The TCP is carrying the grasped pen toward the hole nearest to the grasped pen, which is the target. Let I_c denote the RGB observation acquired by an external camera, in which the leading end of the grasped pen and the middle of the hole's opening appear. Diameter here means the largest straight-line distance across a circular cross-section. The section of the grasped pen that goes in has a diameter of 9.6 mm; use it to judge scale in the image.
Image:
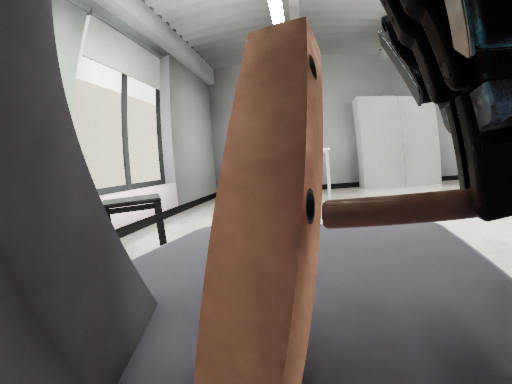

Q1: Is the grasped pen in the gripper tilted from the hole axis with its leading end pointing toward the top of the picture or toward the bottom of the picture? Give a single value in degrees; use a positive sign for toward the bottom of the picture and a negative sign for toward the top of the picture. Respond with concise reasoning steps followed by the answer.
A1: Leading end at (323, 214)
30 mm back along its center line: (413, 208)
If it were straight, that would be at (414, 213)
The difference has a component of 4.8 px toward the top of the picture
At about 3.21 px/mm, that's 4.8 / 3.21 = 1.5 mm
Its rear end leans asin(1.5 / 30) = 3° that way, so its leading end points toward the bottom of the picture
Final answer: 3

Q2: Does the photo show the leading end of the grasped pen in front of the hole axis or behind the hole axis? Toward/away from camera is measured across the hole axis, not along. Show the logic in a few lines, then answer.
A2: Leading end at (323, 214), hole at (310, 206)
Gap along the axis ≈ 5.7 mm
Pushed straight in, it lands at (307, 214)
Its miss has a component of 3.1 px toward the viewer
Scale that way ≈ 0.78 px/mm
Offset = 3.1 / 0.78 = 4.0 mm
Final answer: in front

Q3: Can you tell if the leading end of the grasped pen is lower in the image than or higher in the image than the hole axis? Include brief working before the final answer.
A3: Leading end at (323, 214), hole at (310, 206)
Gap along the axis ≈ 5.7 mm
Pushed straight in, it lands at (307, 214)
Its miss has a component of 8.5 px toward the bottom of the picture
Scale that way ≈ 2.89 px/mm
Offset = 8.5 / 2.89 = 2.9 mm
Final answer: lower

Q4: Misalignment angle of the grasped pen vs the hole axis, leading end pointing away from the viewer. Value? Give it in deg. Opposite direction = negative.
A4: -3

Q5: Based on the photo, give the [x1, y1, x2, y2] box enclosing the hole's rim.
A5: [306, 191, 314, 221]

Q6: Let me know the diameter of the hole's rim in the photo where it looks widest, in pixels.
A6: 30 px

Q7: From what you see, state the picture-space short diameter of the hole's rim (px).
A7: 8 px

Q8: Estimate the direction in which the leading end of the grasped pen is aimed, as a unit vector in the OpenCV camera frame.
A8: [-0.90, 0.08, 0.42]
